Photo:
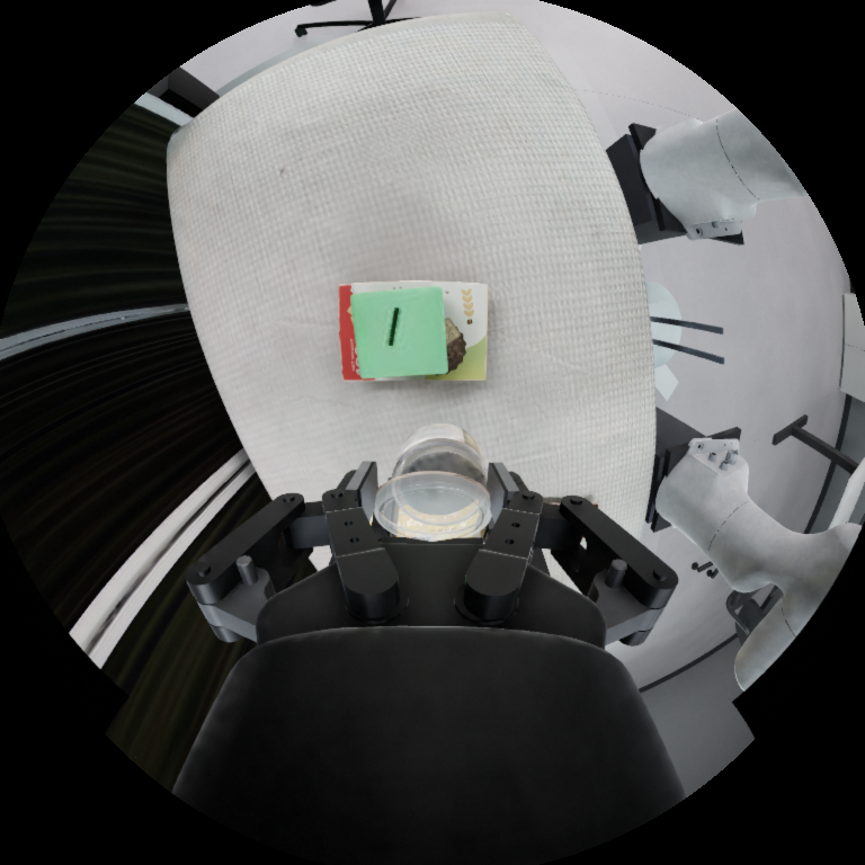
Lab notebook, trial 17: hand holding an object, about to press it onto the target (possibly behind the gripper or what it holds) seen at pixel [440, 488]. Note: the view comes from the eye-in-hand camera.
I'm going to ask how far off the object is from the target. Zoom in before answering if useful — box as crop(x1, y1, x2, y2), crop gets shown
crop(310, 370, 520, 580)
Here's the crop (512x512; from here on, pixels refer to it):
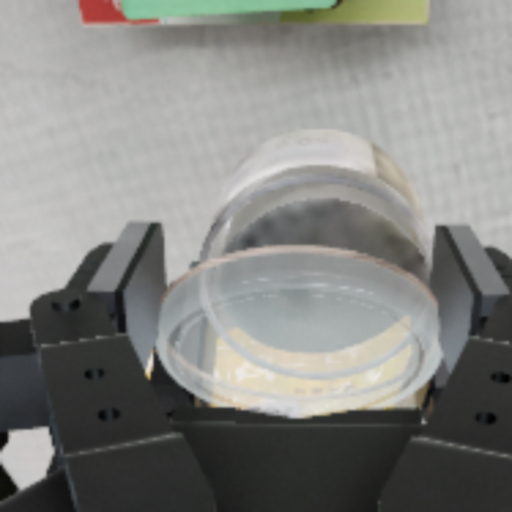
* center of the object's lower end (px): (300, 332)
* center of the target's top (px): (318, 287)
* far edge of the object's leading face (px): (302, 396)
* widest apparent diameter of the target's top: 244 px
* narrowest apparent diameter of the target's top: 205 px
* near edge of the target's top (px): (319, 175)
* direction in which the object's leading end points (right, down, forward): [0.02, -0.70, 0.71]
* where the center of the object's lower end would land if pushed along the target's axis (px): (300, 287)

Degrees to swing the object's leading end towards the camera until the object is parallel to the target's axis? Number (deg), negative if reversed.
-22

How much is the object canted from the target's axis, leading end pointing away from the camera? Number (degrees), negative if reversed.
-22

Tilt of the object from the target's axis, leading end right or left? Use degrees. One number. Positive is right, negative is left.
1

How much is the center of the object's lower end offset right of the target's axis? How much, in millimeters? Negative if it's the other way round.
-4.3

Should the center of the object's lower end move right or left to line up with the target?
right
